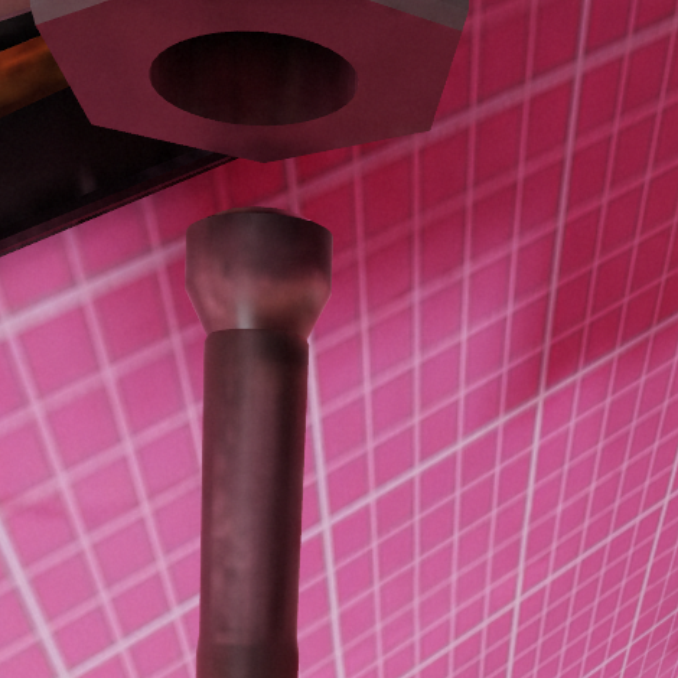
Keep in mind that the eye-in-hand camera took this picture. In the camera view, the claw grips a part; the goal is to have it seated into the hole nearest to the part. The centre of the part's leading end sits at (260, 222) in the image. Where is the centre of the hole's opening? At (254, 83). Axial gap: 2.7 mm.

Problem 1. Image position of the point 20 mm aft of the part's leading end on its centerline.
(248, 612)
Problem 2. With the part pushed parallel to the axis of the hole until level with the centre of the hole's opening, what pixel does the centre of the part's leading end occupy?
(261, 164)
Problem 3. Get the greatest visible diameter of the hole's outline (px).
210 px
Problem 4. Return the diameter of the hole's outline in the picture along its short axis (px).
94 px
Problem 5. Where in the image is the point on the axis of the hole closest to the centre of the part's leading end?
(252, 156)
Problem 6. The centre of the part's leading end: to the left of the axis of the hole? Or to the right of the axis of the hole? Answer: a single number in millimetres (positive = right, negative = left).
0.4
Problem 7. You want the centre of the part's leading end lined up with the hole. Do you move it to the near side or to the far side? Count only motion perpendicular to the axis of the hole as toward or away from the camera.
Near side
